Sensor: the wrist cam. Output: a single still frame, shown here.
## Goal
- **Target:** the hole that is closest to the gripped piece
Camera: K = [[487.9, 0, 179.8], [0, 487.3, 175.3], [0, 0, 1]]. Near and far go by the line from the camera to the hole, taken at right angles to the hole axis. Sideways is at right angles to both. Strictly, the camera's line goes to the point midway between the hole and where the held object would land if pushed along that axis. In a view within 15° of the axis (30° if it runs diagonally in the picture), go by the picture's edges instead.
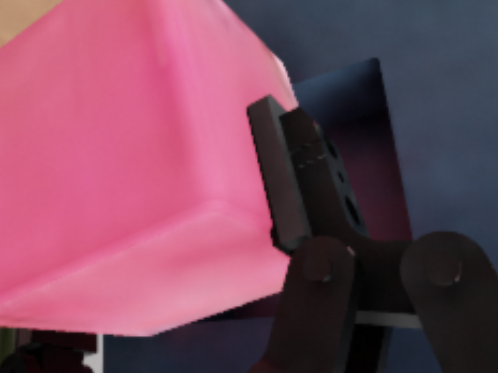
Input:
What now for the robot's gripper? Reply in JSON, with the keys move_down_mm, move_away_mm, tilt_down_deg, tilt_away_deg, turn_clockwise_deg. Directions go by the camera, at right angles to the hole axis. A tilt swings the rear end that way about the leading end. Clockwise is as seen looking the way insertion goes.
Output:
{"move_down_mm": -9.9, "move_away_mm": -17.2, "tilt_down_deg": 2, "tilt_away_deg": -2, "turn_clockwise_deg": 12}
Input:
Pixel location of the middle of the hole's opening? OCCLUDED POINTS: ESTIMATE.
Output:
(274, 195)
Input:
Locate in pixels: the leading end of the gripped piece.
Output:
(215, 199)
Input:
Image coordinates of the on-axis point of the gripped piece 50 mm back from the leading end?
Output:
(115, 146)
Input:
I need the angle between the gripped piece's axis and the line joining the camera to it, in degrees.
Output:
35°
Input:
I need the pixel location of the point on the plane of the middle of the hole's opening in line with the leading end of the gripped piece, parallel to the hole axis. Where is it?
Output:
(219, 201)
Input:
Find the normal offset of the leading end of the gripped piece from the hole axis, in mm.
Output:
20 mm
